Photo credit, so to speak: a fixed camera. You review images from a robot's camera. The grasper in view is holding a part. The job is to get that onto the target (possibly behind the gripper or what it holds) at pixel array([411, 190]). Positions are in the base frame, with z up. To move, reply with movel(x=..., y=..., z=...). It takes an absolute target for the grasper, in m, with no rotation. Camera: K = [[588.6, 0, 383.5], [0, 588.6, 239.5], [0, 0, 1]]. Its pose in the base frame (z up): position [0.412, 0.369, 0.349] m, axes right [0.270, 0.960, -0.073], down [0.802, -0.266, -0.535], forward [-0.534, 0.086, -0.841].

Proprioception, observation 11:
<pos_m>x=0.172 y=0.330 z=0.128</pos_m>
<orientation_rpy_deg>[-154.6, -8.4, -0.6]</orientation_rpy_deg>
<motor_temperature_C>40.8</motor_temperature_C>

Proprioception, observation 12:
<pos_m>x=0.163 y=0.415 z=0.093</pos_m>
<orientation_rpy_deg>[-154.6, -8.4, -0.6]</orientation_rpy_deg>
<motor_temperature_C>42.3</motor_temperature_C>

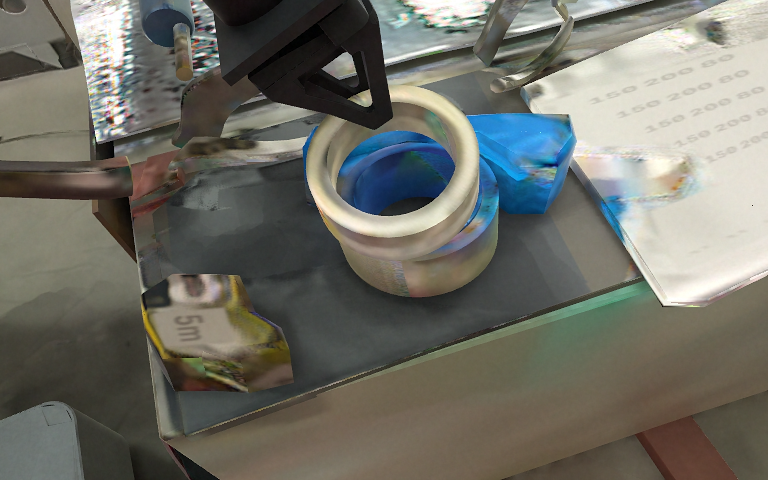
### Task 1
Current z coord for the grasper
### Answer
0.093 m

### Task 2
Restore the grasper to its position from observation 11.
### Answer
movel(x=0.172, y=0.330, z=0.128)

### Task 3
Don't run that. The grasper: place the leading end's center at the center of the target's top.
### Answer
movel(x=0.154, y=0.426, z=0.070)
